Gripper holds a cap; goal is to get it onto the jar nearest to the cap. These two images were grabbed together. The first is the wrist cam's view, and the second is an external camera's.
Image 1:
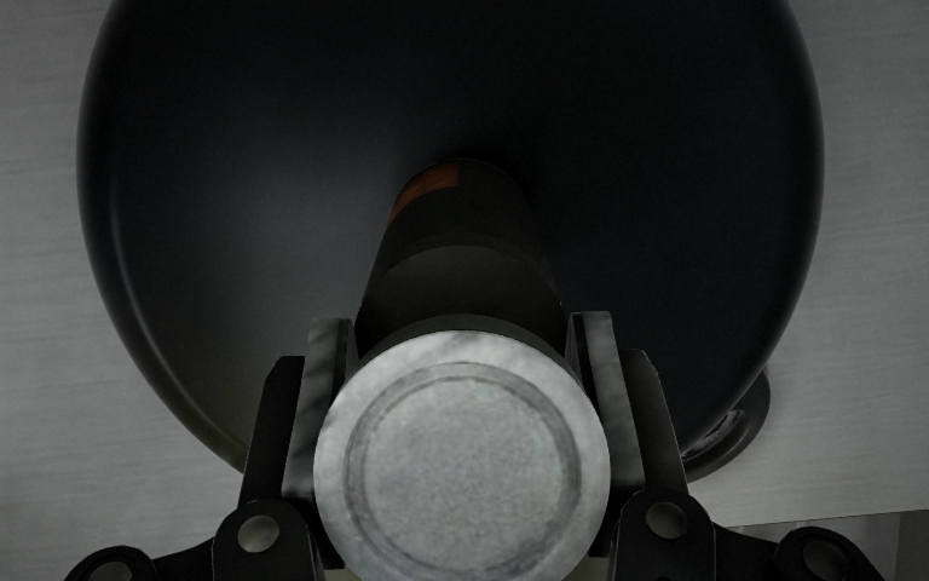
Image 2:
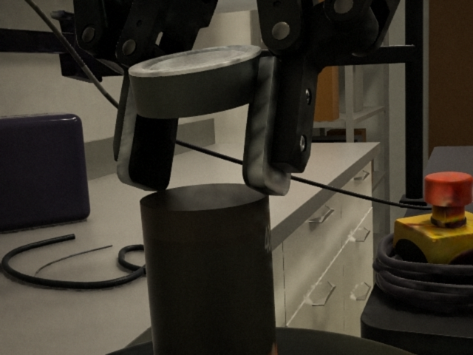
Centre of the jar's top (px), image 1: (461, 351)
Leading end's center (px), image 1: (462, 446)
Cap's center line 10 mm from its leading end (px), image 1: (462, 470)
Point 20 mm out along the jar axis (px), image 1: (460, 402)
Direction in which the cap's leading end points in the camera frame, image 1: [0.00, -0.14, 0.99]
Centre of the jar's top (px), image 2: (204, 194)
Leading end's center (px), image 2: (201, 100)
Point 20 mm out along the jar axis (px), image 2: (200, 131)
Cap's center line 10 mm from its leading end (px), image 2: (196, 67)
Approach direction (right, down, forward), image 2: [0.05, 0.98, 0.17]
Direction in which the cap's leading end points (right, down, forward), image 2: [0.15, 0.93, 0.34]
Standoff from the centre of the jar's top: 29.4 mm
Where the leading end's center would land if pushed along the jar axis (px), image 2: (207, 193)
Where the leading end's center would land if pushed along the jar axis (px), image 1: (462, 363)
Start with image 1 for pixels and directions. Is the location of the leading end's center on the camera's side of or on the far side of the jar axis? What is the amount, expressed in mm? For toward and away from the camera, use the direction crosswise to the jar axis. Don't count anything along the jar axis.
2.5 mm to the far side
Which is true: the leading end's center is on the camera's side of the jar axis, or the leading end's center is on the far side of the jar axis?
Far side
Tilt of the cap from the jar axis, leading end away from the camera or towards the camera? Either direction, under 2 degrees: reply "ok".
Away
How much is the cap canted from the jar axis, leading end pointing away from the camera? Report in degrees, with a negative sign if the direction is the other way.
12
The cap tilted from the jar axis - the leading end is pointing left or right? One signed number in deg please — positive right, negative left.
0
